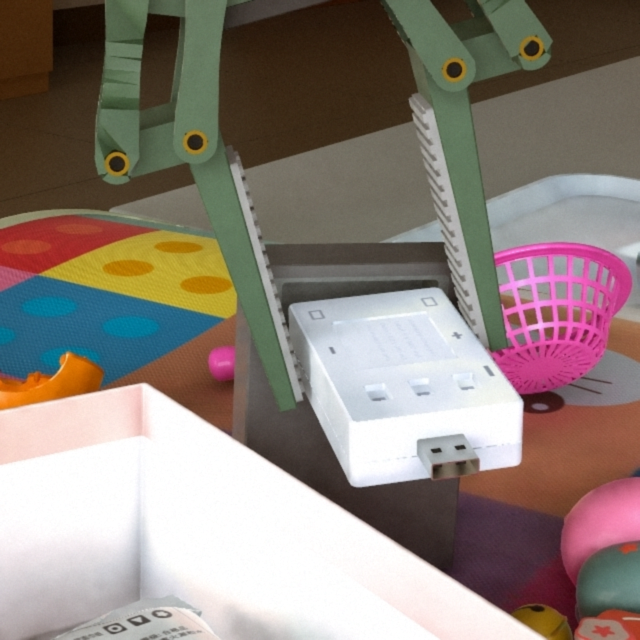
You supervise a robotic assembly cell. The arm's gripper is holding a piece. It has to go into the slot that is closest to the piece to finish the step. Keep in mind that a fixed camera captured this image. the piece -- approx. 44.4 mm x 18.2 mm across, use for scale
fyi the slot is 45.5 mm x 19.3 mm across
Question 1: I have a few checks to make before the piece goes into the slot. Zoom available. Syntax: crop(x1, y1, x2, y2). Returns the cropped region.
crop(190, 240, 490, 540)
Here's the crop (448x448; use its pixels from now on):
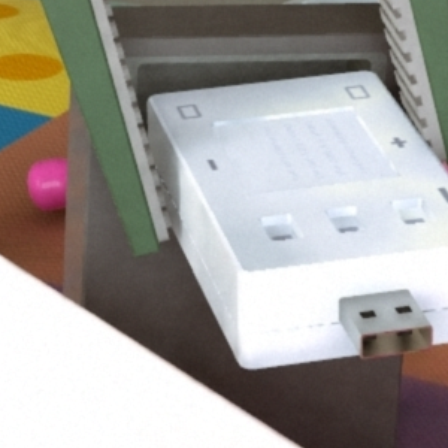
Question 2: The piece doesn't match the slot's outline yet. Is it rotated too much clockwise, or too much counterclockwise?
It's rotated too much counterclockwise.
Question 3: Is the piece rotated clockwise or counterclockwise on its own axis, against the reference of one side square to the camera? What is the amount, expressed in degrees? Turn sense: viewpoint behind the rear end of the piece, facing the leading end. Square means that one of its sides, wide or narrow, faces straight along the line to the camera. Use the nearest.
Clockwise, 28 degrees
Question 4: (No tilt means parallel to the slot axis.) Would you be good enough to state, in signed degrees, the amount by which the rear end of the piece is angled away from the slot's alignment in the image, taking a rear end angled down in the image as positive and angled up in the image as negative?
+5°
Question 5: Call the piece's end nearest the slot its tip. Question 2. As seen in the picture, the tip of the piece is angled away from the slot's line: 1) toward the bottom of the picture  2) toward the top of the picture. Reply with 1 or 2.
2
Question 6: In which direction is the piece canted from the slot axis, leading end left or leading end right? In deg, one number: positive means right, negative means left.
-1
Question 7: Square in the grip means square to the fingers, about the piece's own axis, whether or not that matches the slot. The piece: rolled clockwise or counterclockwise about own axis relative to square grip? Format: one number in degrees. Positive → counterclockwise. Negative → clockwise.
-13
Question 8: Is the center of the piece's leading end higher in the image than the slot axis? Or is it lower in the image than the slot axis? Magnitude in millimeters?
Lower, 1.6 mm
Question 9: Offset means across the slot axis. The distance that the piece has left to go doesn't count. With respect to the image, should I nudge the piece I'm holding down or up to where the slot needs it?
up
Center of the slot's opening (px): (253, 109)
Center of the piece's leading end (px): (260, 124)
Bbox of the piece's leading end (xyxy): [145, 67, 372, 181]
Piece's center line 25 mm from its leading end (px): (295, 181)
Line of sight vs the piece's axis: 29 degrees
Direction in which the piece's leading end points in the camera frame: [-0.23, -0.41, 0.88]
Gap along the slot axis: 3.9 mm
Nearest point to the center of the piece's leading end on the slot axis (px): (257, 116)
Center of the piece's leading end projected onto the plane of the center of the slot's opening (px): (255, 117)
